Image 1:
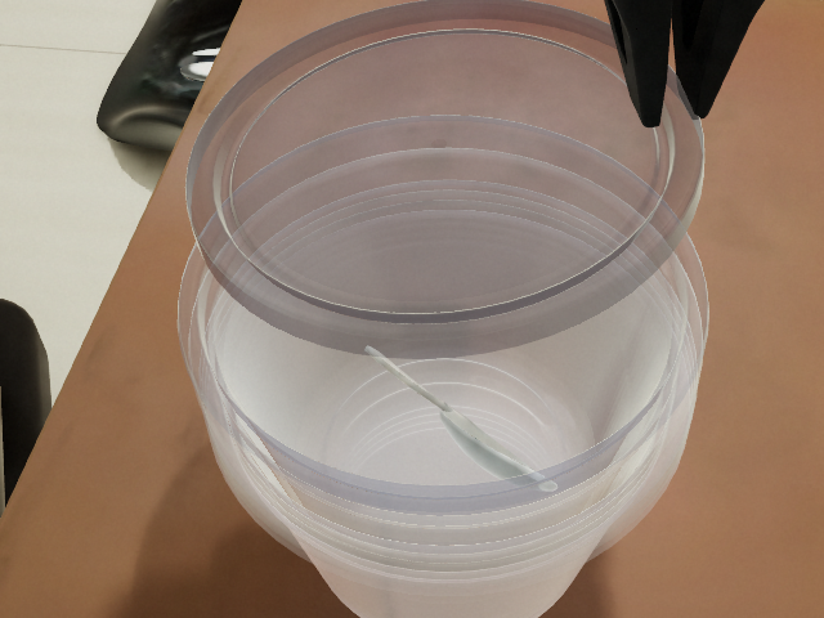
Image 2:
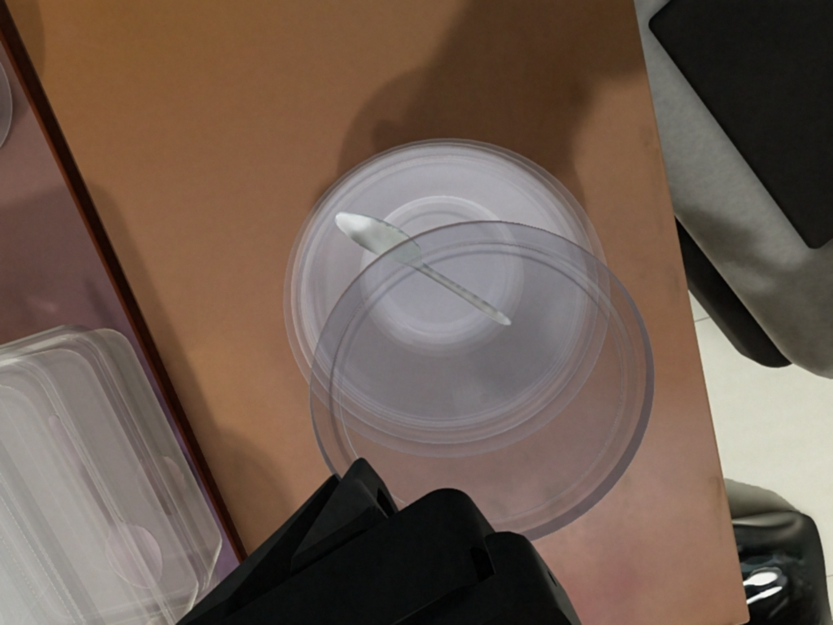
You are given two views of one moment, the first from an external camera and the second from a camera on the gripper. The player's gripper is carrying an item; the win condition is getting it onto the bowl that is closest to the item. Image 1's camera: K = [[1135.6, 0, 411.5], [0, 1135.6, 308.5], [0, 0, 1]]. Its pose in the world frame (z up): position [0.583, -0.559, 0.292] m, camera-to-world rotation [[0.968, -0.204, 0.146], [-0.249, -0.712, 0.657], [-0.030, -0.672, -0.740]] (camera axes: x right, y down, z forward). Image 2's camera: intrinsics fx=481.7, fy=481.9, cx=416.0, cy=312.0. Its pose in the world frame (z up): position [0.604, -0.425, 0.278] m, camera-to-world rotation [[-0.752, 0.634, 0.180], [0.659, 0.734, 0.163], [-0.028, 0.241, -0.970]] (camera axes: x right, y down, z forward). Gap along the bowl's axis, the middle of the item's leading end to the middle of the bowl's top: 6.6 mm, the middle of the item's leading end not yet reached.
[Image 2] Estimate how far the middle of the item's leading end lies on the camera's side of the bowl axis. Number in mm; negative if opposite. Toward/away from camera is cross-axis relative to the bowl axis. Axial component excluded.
-30

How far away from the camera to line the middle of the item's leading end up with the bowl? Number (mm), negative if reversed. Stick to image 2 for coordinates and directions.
-30

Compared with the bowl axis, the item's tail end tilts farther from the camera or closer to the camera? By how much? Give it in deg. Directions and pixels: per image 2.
Closer, 1°

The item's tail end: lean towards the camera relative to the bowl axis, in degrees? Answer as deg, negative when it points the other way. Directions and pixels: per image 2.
+1

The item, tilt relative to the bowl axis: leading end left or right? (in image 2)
Left

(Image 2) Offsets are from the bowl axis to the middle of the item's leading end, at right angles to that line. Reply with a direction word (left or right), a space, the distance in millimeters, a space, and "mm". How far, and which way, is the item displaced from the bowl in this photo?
right 7 mm

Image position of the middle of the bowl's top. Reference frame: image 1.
[441, 276]

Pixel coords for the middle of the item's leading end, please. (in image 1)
[441, 164]

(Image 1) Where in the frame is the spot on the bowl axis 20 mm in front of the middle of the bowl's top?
[439, 210]

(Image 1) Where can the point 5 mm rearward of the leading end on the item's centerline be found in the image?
[439, 147]

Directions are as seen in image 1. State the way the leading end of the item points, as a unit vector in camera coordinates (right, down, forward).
[0.12, 0.67, 0.73]

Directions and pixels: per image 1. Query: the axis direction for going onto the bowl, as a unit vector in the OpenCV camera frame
[0.03, 0.67, 0.74]

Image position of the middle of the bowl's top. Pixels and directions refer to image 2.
[445, 311]

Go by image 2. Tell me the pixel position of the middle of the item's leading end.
[481, 391]

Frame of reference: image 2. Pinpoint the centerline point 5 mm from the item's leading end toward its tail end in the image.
[483, 396]

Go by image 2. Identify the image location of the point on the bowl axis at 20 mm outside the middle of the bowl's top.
[447, 327]

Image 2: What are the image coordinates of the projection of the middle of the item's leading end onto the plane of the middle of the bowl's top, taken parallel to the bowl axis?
[479, 384]

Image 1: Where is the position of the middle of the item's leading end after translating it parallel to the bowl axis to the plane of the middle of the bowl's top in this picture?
[442, 185]

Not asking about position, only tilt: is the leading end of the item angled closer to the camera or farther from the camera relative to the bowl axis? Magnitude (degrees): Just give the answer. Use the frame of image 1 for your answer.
0°
